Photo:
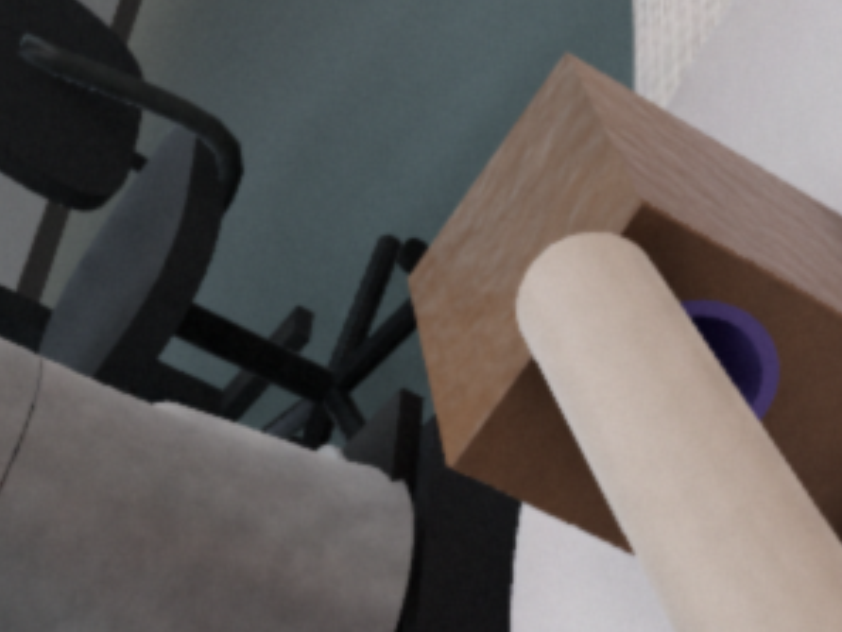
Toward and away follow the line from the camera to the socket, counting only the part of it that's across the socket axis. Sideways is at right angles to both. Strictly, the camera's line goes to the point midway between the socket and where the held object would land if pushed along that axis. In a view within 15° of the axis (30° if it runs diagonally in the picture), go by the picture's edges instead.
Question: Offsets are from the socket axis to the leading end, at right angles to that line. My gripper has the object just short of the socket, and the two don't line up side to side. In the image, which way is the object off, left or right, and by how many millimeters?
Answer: Left, 7.0 mm

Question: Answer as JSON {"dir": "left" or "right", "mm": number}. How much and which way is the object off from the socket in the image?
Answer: {"dir": "left", "mm": 7.0}

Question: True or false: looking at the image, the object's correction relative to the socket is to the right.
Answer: True

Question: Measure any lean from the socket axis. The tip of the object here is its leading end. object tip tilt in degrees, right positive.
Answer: -4.9

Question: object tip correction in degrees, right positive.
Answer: 4.9

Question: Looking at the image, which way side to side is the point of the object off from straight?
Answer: Left

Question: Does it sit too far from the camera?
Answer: No.

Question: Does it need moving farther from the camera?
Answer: Yes.

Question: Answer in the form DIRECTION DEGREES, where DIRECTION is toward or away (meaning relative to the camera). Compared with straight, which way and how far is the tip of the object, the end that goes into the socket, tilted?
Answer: toward 4.0

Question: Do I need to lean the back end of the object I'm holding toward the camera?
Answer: Yes.
